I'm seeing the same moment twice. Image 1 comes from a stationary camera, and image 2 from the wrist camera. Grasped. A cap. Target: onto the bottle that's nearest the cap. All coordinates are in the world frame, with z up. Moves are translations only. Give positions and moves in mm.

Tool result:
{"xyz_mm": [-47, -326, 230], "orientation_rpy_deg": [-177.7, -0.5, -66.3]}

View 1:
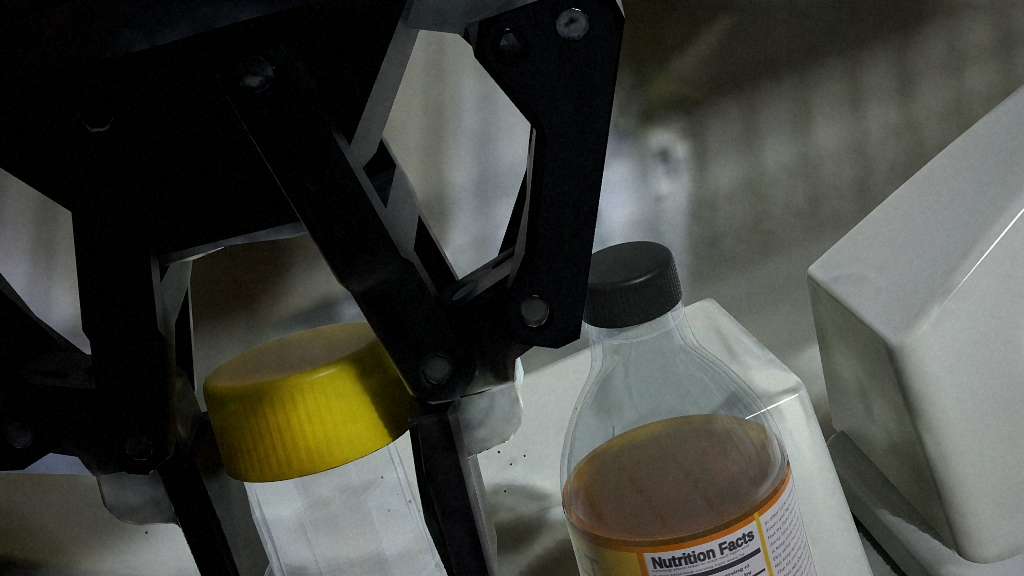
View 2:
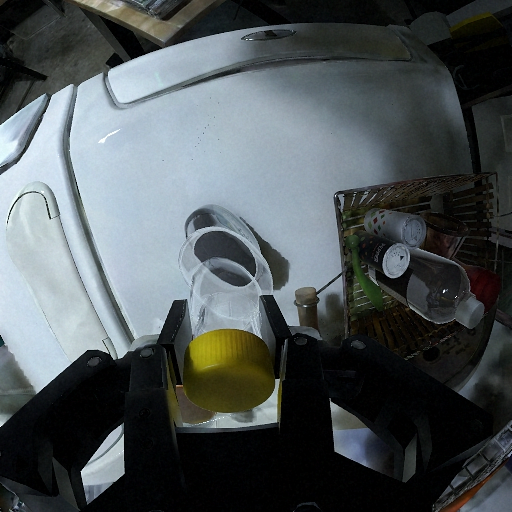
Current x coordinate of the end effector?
-47 mm
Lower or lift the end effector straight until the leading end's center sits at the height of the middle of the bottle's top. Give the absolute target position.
[-47, -326, 226]
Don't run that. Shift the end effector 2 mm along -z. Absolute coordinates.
[-47, -326, 228]
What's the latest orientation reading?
[-177.7, -0.5, -66.3]
